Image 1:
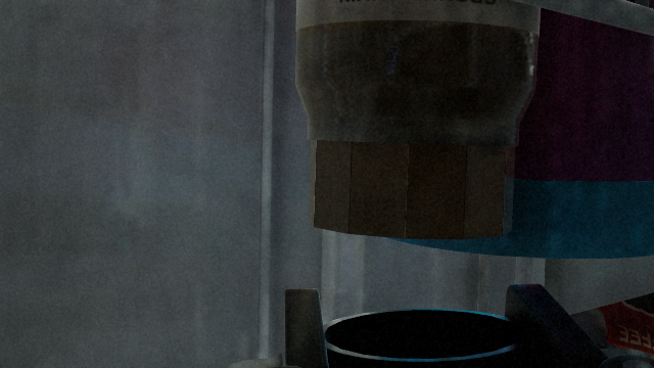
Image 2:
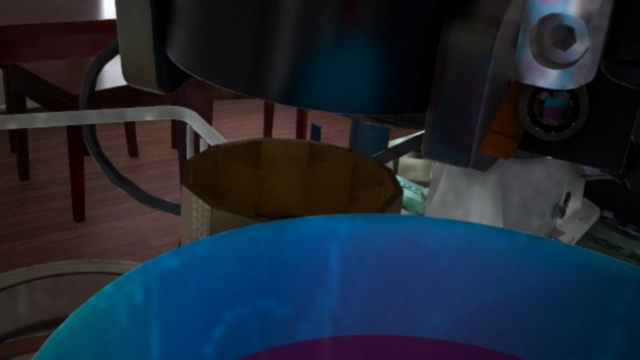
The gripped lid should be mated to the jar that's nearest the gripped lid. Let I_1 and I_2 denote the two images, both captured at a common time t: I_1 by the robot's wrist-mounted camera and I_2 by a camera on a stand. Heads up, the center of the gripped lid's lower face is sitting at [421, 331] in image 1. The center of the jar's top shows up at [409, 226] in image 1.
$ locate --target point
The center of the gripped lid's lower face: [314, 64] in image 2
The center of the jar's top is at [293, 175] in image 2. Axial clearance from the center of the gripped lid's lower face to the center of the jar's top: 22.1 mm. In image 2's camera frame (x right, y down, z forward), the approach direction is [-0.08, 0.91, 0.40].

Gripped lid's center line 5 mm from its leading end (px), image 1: [422, 355]
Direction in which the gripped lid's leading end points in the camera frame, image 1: [-0.04, -1.00, -0.06]
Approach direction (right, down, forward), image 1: [0.03, -1.00, -0.08]
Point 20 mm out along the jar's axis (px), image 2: [302, 61]
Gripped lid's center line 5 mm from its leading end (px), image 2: [319, 31]
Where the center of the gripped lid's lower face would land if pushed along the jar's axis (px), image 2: [303, 198]
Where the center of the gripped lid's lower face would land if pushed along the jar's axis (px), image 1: [426, 222]
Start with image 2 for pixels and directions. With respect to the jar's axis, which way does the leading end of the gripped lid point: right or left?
Left
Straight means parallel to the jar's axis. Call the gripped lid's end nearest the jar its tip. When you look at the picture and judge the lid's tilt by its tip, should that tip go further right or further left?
The tip should go further right.
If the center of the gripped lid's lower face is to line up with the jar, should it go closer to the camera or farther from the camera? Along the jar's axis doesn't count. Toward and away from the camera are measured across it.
Farther
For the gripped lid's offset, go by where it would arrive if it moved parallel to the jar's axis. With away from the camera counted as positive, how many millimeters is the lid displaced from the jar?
-9 mm
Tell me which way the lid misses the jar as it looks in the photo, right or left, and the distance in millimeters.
Right, 2 millimeters
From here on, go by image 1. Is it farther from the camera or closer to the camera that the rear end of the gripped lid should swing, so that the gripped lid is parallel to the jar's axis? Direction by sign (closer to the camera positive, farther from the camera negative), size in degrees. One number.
-1
